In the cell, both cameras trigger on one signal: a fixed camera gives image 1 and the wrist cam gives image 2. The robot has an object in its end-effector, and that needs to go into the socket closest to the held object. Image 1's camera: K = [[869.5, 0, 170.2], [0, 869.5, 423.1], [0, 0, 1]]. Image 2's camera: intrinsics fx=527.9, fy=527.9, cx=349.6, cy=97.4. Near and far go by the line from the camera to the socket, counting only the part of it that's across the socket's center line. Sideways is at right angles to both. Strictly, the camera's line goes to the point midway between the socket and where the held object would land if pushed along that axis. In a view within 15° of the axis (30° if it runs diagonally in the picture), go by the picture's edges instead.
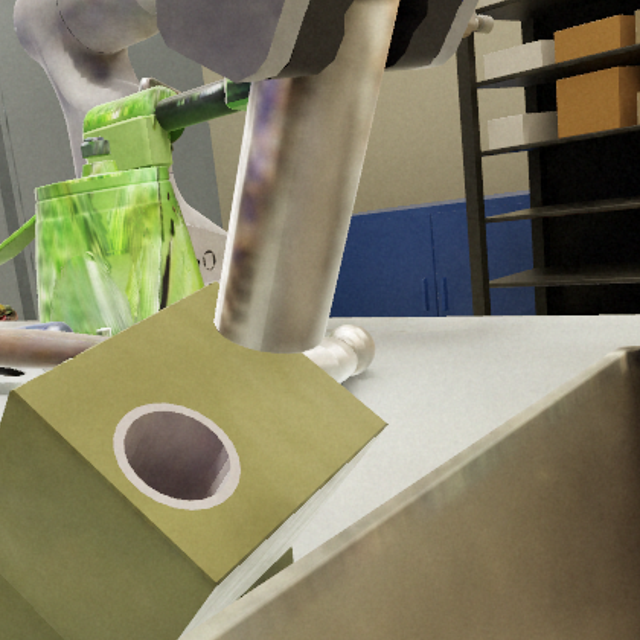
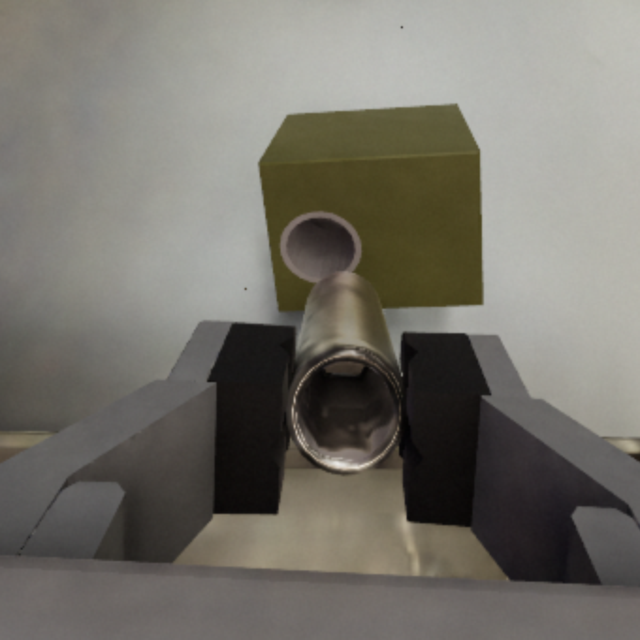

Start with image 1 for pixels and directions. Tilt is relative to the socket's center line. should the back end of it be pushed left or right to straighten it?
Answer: right
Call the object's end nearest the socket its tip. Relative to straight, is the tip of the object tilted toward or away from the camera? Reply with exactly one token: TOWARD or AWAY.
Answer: TOWARD
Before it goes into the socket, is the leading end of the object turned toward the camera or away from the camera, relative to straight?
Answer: toward
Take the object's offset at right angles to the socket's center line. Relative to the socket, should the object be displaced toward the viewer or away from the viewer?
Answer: Toward the viewer
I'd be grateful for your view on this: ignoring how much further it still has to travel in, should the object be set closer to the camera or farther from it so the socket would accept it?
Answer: closer
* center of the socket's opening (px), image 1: [178, 454]
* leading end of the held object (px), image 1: [268, 332]
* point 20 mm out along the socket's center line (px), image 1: [221, 374]
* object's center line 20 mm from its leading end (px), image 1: [291, 204]
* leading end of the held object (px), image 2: [343, 308]
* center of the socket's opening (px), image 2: [320, 248]
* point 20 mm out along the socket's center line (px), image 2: [311, 292]
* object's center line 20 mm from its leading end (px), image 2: [344, 338]
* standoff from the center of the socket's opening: 25.7 mm
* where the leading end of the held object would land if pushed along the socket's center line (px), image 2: [350, 248]
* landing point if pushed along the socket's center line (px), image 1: [208, 435]
